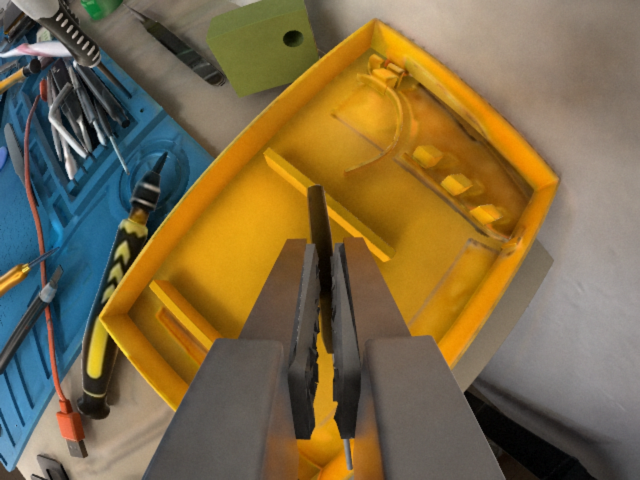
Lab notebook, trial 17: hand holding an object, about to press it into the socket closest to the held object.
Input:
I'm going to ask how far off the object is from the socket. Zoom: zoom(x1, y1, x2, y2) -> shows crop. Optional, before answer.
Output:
zoom(70, 0, 440, 370)
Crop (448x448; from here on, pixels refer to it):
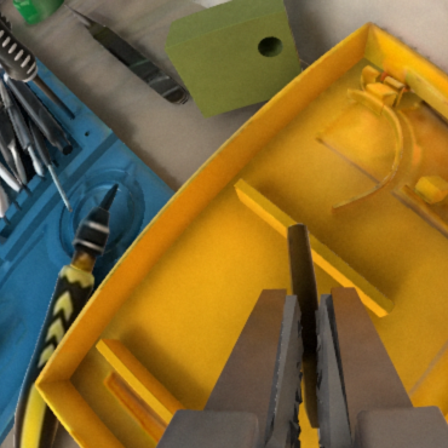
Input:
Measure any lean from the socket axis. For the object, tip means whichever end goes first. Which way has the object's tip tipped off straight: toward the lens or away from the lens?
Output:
Toward the lens, by 11°.
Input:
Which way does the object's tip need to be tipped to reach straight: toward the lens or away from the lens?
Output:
Away from the lens, by 11°.
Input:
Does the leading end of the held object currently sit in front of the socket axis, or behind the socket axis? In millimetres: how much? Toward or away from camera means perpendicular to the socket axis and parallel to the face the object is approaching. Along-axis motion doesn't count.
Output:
Behind, 2 mm
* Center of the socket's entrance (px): (270, 47)
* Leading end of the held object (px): (296, 226)
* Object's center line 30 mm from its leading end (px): (313, 366)
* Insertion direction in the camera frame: [-0.13, -0.93, 0.36]
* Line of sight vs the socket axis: 31°
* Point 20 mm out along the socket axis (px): (275, 80)
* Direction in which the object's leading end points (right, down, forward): [-0.12, -0.98, 0.17]
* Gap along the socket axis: 71 mm
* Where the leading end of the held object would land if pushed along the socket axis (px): (271, 51)
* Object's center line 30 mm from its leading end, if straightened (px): (315, 364)
